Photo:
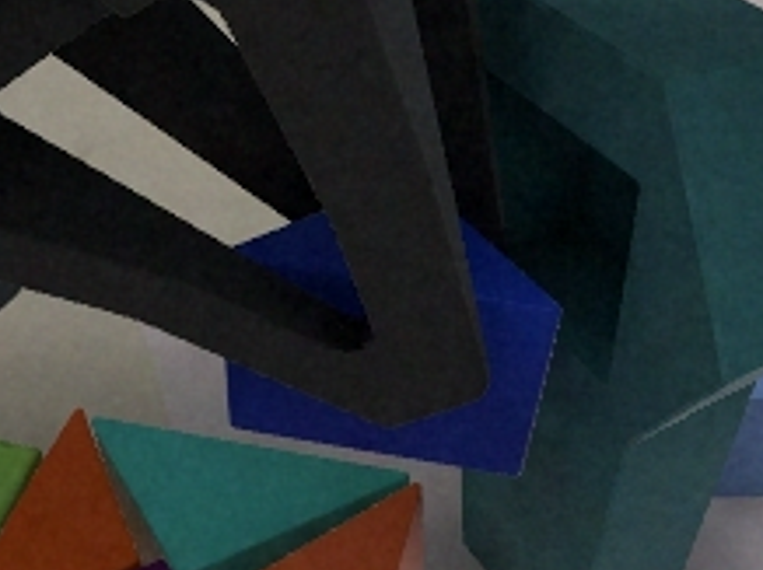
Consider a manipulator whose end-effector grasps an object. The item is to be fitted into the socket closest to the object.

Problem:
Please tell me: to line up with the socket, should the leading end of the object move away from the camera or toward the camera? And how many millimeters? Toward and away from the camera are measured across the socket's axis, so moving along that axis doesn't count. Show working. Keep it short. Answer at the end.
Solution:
Leading end at [470, 327], socket at [546, 227]
Gap along the axis ≈ 10.4 mm
Pushed straight in, it lands at [539, 298]
Its miss has a component of 32.8 px away from the camera
Scale that way ≈ 4.1 px/mm
Offset = 32.8 / 4.1 = 8.0 mm
So: Toward, 8.0 mm
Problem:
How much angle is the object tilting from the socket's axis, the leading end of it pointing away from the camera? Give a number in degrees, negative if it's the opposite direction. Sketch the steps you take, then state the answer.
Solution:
If it were straight, the object would be seen about 65° from end-on
It's seen about 59° from end-on
Its tail end leans 65 - 59 = 6° toward the camera, so its leading end points away from the camera
So: +6
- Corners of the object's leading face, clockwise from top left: [415, 174], [567, 307], [524, 474], [396, 342]
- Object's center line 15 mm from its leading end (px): [368, 374]
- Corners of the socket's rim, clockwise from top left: [485, 67], [640, 183], [607, 387], [476, 261]
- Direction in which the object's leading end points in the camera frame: [0.74, -0.41, 0.53]
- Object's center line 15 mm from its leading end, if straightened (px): [362, 373]
